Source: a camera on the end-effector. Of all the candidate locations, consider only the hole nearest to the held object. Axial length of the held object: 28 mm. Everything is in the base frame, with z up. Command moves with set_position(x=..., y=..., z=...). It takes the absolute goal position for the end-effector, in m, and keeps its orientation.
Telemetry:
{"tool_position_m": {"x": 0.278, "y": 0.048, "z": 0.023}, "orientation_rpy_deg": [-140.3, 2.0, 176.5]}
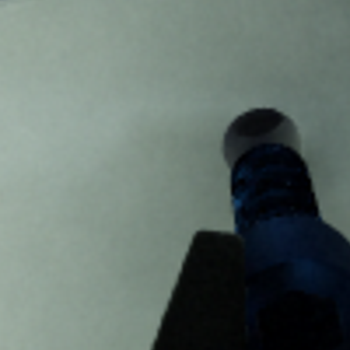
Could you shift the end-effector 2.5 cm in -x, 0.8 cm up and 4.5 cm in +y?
set_position(x=0.253, y=0.093, z=0.031)
